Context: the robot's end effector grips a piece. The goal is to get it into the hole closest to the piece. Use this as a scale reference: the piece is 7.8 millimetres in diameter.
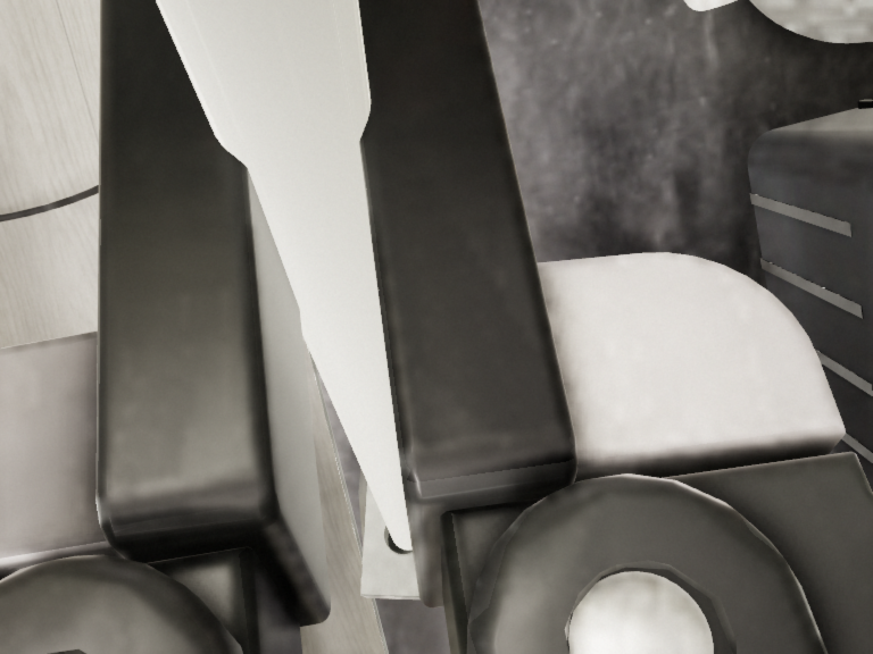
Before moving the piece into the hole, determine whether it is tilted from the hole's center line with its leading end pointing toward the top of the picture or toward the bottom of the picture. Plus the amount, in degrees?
1 degree down

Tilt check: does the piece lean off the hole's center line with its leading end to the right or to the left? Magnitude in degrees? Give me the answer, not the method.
1 degree left

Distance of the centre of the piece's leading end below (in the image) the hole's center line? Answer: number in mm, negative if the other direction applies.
1.2

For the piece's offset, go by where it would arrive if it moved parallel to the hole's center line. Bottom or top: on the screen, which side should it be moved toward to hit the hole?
top

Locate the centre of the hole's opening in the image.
x=403, y=534

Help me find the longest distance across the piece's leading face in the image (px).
35

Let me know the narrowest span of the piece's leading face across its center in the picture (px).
34

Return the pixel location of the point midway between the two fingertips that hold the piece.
x=299, y=27

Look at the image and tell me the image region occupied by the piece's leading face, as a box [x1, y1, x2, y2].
[391, 515, 425, 550]

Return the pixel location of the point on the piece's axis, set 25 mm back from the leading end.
x=404, y=518

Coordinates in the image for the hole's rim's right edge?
x=423, y=534

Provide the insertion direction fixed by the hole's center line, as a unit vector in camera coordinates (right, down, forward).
[0.02, 0.30, 0.95]

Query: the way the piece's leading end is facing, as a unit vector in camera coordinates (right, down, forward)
[0.00, 0.31, 0.95]

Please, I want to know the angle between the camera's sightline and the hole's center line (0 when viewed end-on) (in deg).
6

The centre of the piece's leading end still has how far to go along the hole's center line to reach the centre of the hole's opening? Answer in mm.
Can't tell exactly when looking along the axis: about 0 to 24 mm. A side view would help.

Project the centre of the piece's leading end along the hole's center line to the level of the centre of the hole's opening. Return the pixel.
x=411, y=539

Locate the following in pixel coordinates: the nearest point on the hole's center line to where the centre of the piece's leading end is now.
x=399, y=527
